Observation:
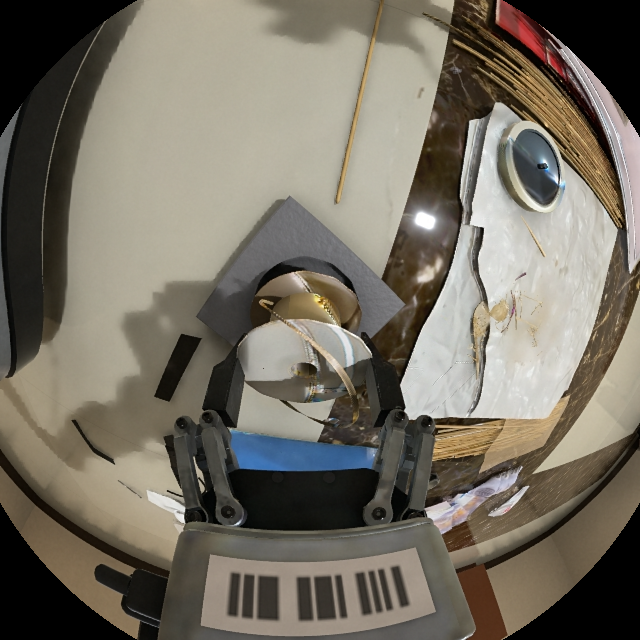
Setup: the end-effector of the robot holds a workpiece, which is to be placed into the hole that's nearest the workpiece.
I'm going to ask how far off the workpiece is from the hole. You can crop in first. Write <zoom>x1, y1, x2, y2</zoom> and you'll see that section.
<zoom>160, 190, 440, 470</zoom>
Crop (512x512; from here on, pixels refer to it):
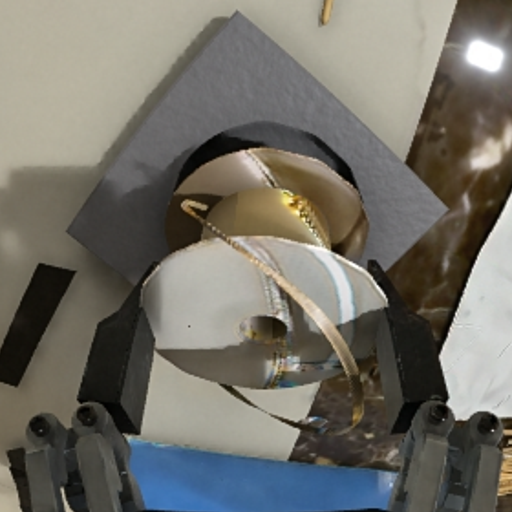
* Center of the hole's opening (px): (265, 221)
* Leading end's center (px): (266, 236)
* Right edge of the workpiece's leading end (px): (367, 239)
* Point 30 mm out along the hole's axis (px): (264, 251)
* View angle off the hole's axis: 21°
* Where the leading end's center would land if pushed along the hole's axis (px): (267, 222)
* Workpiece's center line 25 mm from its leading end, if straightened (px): (265, 265)
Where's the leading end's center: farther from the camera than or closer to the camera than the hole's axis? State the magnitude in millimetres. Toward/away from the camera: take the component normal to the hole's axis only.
0 mm
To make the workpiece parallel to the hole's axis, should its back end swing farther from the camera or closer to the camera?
Closer
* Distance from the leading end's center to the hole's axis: 1 mm
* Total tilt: 20°
